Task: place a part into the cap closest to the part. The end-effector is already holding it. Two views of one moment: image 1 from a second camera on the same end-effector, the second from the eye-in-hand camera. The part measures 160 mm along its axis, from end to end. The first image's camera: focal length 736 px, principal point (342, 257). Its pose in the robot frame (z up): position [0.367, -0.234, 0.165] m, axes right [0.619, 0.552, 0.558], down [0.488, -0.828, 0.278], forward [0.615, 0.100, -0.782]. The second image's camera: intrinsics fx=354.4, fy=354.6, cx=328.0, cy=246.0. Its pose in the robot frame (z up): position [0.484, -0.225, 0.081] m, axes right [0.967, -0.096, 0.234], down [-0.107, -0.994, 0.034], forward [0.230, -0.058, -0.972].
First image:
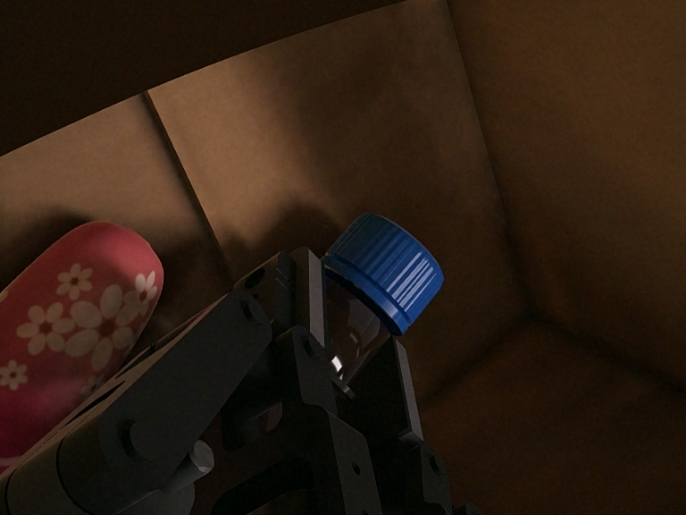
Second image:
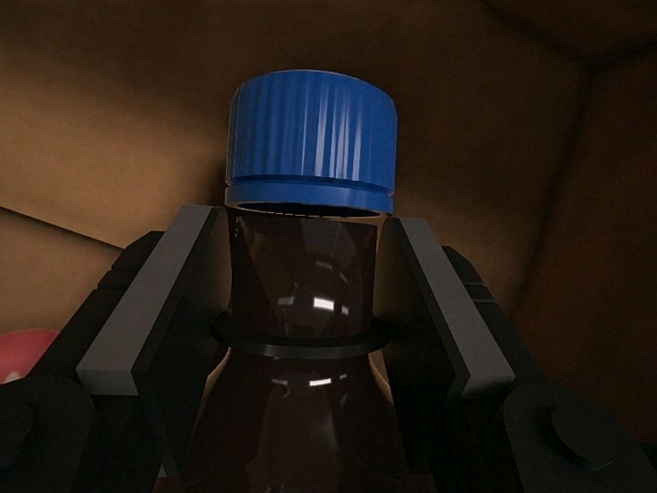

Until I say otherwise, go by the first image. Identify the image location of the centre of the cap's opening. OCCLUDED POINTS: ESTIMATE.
(358, 299)
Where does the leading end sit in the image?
(353, 305)
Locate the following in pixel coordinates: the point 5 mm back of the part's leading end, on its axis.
(341, 319)
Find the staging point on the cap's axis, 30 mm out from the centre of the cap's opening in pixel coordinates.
(284, 386)
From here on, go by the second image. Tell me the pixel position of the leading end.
(308, 222)
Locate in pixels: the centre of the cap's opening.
(309, 211)
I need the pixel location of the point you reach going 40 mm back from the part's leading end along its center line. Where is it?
(294, 439)
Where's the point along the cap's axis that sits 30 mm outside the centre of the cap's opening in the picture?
(299, 373)
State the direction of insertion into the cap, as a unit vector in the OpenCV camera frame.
[0.06, -1.00, -0.02]
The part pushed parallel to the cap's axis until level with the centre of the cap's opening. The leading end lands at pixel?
(308, 210)
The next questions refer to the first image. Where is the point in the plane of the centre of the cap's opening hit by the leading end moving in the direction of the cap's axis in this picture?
(358, 299)
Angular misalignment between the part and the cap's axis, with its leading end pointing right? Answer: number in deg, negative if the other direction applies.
0
